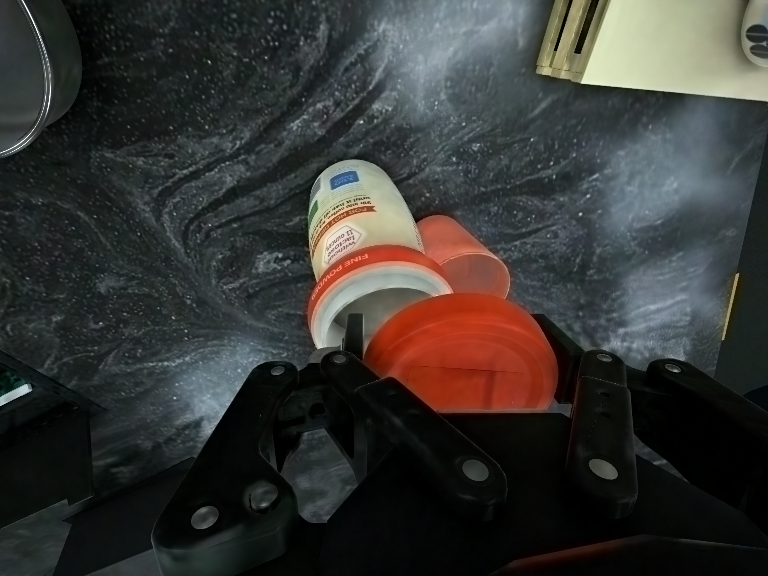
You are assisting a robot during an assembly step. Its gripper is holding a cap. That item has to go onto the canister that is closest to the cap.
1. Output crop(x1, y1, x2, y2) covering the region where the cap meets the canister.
crop(250, 150, 610, 510)
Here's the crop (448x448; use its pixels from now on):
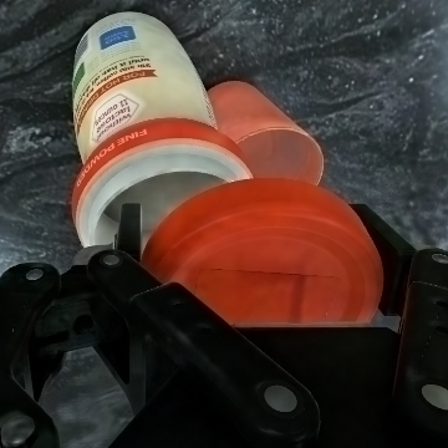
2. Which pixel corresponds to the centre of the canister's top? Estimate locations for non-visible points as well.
[174, 235]
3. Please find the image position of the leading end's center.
[253, 273]
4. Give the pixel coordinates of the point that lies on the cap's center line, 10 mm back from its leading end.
[259, 297]
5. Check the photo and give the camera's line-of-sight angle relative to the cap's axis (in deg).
45°
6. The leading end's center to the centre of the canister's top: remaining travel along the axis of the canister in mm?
31 mm
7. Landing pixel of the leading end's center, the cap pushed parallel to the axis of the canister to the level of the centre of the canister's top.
[226, 212]
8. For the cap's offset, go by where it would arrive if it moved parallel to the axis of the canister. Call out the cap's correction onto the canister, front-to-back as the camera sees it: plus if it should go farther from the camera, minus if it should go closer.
+3 mm
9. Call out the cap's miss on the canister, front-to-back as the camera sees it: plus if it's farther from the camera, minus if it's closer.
-3 mm
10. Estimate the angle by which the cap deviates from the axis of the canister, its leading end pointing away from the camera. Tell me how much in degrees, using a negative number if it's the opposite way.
7
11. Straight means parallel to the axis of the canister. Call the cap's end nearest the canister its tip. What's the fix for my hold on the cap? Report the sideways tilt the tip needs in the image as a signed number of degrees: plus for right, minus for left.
-7°
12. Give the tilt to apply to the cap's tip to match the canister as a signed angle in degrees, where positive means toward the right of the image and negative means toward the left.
-7°
